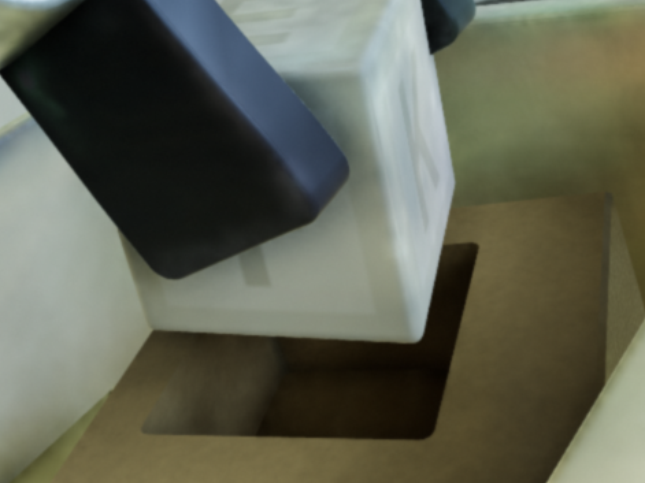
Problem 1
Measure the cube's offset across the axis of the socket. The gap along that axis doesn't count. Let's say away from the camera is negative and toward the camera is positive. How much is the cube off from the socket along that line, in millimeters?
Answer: -5.9 mm
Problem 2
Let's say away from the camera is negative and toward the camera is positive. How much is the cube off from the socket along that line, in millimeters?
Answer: -5.9 mm
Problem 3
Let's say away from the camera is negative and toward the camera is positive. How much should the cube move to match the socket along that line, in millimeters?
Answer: +5.9 mm
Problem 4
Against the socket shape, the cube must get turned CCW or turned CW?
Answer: CW
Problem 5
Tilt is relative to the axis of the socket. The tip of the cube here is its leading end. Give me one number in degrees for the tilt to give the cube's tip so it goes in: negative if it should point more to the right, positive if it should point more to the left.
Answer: -6°
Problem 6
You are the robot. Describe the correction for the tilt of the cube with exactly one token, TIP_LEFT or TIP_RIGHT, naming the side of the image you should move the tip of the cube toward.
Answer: TIP_RIGHT
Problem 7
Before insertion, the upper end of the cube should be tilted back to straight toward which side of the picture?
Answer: Left
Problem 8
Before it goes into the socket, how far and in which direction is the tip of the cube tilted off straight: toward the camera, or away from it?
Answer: 5° away from the camera
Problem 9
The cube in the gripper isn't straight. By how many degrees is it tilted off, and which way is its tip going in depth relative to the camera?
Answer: 5°, tip away from the camera
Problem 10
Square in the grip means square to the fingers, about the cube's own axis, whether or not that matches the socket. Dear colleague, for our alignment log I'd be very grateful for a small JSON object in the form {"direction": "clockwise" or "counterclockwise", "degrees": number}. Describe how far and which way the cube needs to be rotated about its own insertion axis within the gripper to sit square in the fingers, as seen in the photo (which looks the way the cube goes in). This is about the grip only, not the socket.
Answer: {"direction": "clockwise", "degrees": 13}
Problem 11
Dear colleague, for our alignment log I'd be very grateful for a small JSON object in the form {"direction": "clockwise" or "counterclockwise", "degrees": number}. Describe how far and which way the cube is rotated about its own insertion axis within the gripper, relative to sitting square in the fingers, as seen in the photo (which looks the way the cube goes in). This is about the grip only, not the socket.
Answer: {"direction": "counterclockwise", "degrees": 13}
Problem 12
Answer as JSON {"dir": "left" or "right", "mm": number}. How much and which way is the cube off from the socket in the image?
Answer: {"dir": "right", "mm": 2.4}
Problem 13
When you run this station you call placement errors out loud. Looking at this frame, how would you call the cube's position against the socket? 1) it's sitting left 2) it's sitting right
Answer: 2
